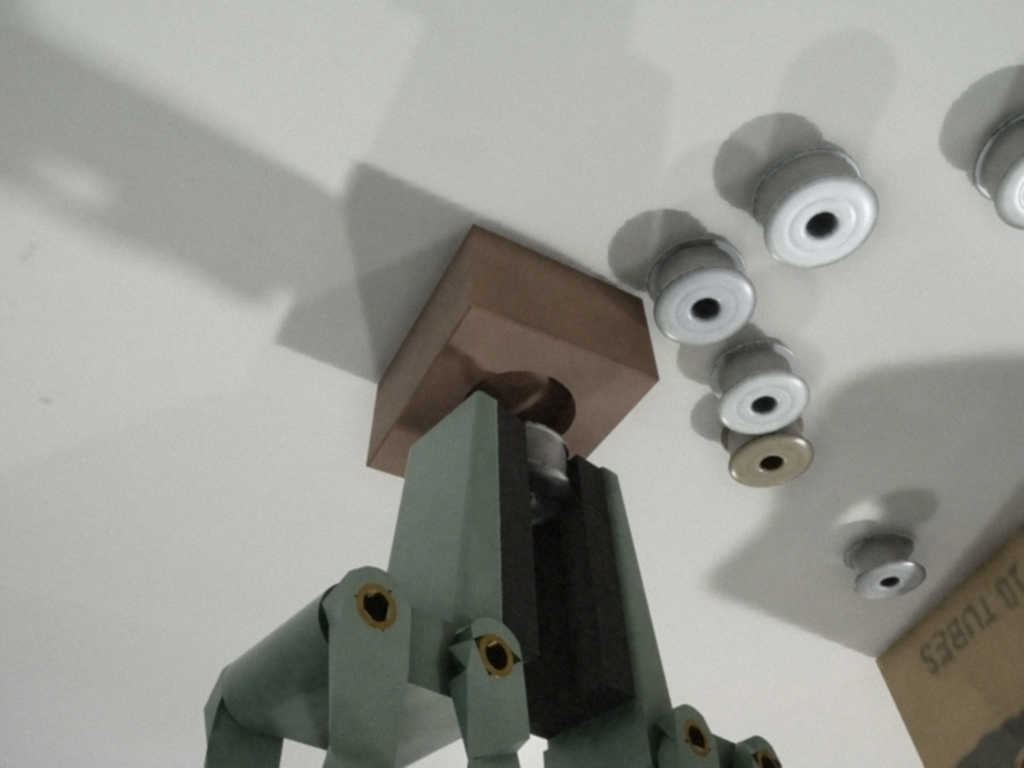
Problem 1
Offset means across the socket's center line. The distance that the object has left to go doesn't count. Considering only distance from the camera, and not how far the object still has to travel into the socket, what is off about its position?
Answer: It is too far from the camera
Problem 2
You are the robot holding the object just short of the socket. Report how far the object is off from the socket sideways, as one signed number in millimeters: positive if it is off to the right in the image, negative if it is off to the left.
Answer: -0.8 mm
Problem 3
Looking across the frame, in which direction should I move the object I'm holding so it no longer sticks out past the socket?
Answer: To the right.
